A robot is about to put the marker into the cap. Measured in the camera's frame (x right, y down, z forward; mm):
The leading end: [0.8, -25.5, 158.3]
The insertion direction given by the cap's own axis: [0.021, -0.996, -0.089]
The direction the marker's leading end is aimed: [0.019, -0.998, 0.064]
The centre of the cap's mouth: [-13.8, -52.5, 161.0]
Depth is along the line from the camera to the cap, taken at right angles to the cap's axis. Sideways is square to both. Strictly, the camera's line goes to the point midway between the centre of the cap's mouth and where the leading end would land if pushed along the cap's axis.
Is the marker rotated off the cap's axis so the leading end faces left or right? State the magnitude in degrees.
0°
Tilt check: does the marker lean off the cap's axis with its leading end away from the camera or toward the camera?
away
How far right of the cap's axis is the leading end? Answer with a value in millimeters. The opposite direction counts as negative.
+15
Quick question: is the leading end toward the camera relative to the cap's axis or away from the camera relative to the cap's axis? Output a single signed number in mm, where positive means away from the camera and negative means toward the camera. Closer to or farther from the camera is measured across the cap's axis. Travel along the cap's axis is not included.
-6
